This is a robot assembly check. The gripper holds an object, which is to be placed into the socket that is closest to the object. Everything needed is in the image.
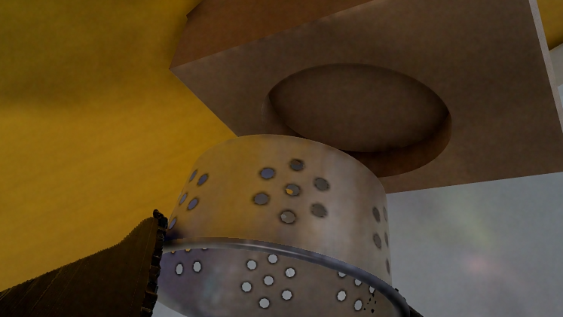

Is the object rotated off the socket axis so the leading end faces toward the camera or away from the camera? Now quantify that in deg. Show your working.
Leading end at (288, 190)
30 mm back along its center line: (271, 282)
If it were straight, that would be at (270, 283)
The difference has a component of 1.0 px toward the camera
At about 1.18 px/mm, that's 1.0 / 1.18 = 0.8 mm
Its tail end leans asin(0.8 / 30) = 2° that way, so its leading end points away from the camera
Answer: 2° away

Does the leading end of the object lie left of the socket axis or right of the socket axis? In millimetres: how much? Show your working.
Leading end at (288, 190), socket at (353, 128)
Gap along the axis ≈ 33.5 mm
Pushed straight in, it lands at (304, 105)
Its miss has a component of 52.1 px left
Scale that way ≈ 2.89 px/mm
Offset = 52.1 / 2.89 = 18.0 mm
Answer: 18.0 mm left

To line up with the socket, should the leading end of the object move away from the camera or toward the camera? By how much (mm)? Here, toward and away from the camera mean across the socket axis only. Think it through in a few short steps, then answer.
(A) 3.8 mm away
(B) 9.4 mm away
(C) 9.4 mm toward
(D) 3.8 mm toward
Leading end at (288, 190), socket at (353, 128)
Gap along the axis ≈ 33.5 mm
Pushed straight in, it lands at (304, 105)
Its miss has a component of 16.5 px toward the camera
Scale that way ≈ 1.75 px/mm
Offset = 16.5 / 1.75 = 9.4 mm
Answer: B

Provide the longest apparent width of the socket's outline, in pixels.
191

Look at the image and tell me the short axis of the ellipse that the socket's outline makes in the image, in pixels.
114

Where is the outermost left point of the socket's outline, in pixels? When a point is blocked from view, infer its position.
(261, 115)

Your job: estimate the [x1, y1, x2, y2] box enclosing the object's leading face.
[193, 130, 386, 234]

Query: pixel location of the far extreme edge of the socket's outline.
(342, 176)

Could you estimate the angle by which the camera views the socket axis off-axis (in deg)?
54

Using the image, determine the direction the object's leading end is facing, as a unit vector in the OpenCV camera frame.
[0.17, -0.82, 0.54]
